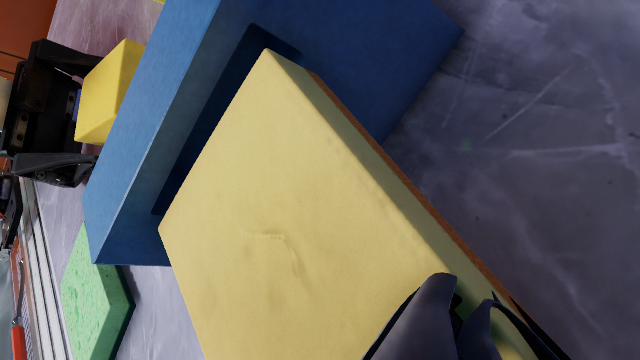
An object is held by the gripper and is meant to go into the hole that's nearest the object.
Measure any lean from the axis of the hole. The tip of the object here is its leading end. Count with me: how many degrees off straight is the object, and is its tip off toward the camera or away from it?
5 degrees, toward the camera.
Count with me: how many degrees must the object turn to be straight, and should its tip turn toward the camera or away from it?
5 degrees, away from the camera.
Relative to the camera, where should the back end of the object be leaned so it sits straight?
Toward the camera
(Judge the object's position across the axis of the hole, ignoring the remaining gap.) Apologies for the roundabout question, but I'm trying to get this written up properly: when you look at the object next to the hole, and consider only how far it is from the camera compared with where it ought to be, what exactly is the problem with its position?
It's too far from the camera
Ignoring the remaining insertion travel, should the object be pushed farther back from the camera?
No.
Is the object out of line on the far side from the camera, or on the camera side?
On the far side from the camera, 2 mm.
